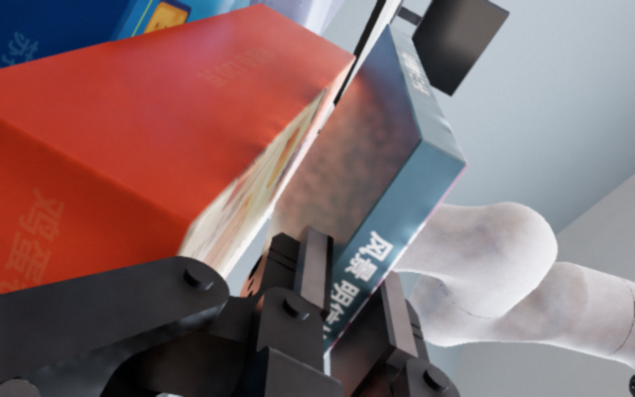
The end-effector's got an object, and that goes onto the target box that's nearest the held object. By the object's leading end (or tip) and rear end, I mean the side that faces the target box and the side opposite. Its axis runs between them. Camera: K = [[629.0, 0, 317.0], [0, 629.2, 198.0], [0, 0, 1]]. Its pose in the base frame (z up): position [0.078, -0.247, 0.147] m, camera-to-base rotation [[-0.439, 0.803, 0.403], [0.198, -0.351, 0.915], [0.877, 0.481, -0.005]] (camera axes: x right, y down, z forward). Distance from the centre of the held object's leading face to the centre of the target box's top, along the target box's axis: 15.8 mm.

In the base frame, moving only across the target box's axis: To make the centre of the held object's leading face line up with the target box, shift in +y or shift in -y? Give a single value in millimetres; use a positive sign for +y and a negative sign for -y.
20

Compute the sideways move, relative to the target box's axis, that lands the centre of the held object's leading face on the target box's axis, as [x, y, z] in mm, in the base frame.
[26.0, 20.5, 0.0]

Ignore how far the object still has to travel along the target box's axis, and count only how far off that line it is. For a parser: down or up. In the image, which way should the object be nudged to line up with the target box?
down

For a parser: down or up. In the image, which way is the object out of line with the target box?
up

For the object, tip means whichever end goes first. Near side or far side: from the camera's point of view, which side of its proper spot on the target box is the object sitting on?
Near side

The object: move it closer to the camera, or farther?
Farther

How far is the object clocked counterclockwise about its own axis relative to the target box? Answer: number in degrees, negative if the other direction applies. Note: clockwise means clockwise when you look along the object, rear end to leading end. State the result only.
-1

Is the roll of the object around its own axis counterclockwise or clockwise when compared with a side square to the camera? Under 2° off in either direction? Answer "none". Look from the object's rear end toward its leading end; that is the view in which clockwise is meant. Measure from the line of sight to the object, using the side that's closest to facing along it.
counterclockwise

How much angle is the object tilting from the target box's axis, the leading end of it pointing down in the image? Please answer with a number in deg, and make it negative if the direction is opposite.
0

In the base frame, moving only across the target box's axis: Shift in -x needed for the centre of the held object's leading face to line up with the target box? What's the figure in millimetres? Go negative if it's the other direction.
-26

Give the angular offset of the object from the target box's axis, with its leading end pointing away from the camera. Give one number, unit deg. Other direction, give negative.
-10

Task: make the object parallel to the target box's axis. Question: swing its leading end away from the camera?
yes

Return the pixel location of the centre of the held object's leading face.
[318, 183]

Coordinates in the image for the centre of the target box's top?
[263, 201]

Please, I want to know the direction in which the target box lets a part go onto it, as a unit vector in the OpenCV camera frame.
[-0.88, -0.48, 0.00]

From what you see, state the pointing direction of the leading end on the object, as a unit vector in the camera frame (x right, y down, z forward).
[-0.86, -0.48, -0.17]

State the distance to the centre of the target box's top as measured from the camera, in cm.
24.2 cm

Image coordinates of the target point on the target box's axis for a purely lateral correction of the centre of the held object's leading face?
[299, 221]

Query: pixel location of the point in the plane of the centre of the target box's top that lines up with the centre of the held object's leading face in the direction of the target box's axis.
[277, 161]

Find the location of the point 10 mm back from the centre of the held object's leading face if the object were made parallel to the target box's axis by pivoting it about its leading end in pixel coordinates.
[344, 198]
